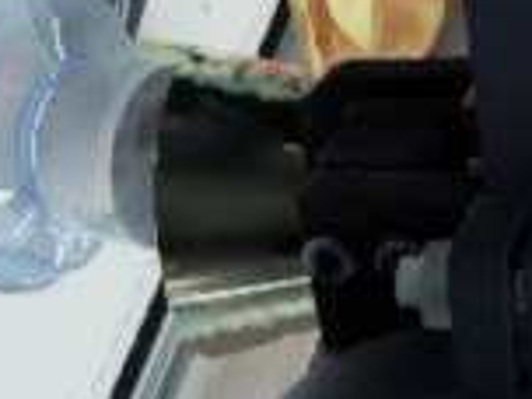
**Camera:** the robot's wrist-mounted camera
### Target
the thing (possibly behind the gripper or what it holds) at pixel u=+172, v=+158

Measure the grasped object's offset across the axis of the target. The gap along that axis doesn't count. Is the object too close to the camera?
Yes.
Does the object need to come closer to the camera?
No.
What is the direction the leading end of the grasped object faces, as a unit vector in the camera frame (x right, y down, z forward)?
[-0.94, 0.09, 0.32]
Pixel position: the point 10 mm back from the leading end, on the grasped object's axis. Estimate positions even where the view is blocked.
x=272, y=200
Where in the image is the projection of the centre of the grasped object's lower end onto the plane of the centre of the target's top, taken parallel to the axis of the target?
x=159, y=191
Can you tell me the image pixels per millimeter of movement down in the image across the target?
5.7
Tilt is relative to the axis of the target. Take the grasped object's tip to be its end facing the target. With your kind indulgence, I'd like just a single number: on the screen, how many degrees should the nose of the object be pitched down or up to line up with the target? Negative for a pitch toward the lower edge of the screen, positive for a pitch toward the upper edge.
+11°
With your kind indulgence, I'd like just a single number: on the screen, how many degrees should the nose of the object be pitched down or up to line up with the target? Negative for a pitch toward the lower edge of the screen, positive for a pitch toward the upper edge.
+11°
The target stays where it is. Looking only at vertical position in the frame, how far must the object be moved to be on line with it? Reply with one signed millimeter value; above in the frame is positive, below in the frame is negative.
+6.2 mm
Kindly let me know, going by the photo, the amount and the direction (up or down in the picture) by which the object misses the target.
Down, 6.2 mm
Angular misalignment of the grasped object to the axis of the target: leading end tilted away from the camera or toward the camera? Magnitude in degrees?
Toward, 12°
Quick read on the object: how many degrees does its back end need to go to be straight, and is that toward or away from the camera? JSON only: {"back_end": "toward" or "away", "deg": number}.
{"back_end": "toward", "deg": 12}
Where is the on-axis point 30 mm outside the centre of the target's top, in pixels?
x=324, y=182
